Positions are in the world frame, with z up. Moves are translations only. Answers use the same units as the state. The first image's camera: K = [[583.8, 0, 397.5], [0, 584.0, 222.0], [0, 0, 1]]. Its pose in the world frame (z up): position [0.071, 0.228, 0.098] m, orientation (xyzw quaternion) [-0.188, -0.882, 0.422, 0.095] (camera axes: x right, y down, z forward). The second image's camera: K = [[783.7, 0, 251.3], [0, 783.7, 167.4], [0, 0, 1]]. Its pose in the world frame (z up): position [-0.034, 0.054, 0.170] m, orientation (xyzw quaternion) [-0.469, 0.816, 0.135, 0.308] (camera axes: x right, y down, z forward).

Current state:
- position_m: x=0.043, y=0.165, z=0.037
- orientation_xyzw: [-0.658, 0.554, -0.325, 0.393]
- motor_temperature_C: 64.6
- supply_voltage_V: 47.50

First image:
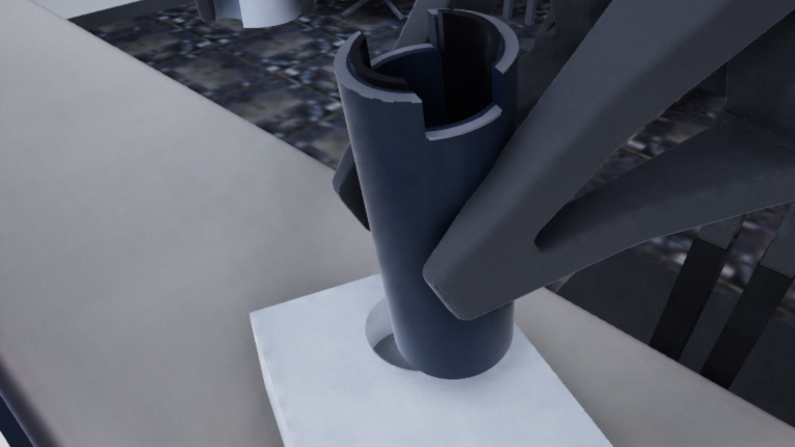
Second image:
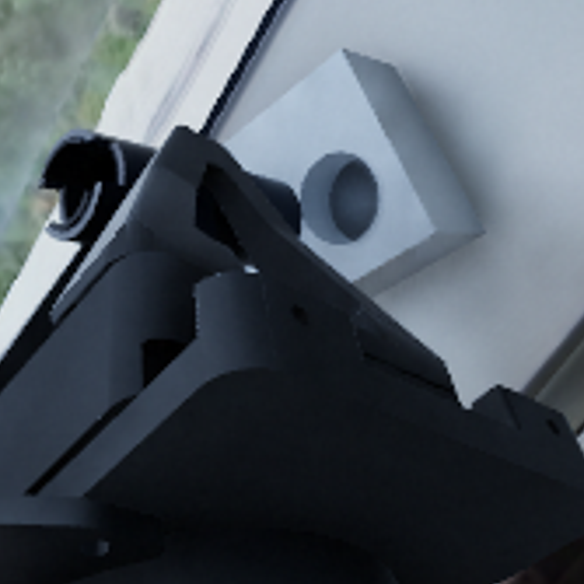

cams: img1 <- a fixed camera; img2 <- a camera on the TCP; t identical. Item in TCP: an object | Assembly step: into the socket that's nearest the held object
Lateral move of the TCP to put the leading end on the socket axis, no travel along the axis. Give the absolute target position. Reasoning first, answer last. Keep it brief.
Now at x=0.043, y=0.165, z=0.037
Move by x=0.000, y=-0.014, z=0.000
x: 0.043 + 0.000 = 0.043
y: 0.165 - 0.014 = 0.151
z: 0.037 + 0.000 = 0.037
So: x=0.043, y=0.151, z=0.037
